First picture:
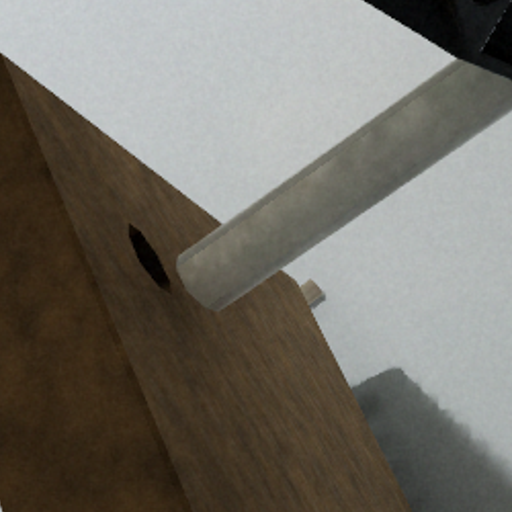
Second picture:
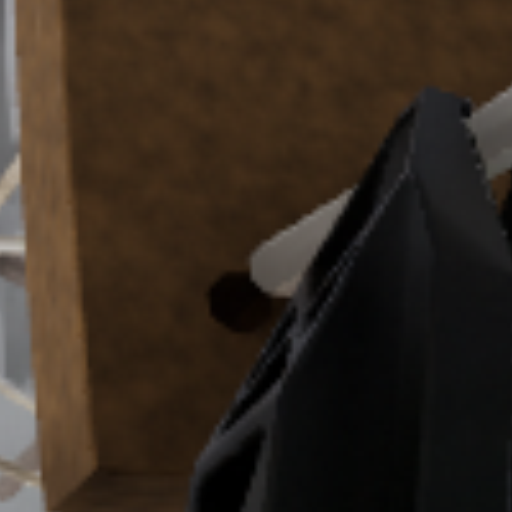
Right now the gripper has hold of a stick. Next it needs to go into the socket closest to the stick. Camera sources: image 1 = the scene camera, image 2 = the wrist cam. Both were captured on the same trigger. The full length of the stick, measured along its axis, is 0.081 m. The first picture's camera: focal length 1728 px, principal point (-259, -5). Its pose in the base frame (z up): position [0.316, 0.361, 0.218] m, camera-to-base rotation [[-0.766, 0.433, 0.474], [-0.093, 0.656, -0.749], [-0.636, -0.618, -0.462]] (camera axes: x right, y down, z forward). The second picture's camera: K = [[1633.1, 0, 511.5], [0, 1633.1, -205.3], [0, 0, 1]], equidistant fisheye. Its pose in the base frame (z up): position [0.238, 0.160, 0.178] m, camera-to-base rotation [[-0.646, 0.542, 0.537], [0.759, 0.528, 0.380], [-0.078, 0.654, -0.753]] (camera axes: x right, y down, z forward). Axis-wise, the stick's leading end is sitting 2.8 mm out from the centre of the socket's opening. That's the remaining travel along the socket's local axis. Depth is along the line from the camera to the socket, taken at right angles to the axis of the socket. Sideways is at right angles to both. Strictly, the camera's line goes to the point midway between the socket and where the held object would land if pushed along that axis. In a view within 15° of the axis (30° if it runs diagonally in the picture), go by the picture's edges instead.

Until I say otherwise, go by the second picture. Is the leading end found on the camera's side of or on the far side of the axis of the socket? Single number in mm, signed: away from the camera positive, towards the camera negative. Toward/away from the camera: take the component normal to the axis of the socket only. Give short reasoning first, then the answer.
The second picture: leading end at (276, 268), socket at (240, 302)
The first picture: leading end at (197, 284), socket at (149, 258)
Let g be the gap along the axis, d the offset away from the second picture's camera, and s the offset to the right in the second picture
s ≈ 0.1 mm
In the second picture it looks 5.7 mm out along the axis: 0.56 g + 0.83 d = 5.7
In the first picture it looks 3.0 mm out along the axis: 0.97 g + 0.07 d - 0.23 s = 3.0
Solving: g = 2.8 mm, d = 5.0 mm
So: +5.0
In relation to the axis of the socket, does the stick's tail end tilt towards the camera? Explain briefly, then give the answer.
If it were straight, the stick would be seen about 36° from end-on
It's seen about 28° from end-on
Its tail end leans 36 - 28 = 8° towards the camera, so its leading end points away from the camera
So: Yes
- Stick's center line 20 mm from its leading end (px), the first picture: (345, 180)
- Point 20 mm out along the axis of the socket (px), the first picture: (311, 168)
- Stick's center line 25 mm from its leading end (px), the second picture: (377, 209)
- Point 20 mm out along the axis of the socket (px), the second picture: (317, 227)
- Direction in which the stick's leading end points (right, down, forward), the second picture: [-0.53, 0.47, 0.71]
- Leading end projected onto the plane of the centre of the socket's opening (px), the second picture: (266, 278)
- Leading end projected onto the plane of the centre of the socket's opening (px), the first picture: (175, 296)
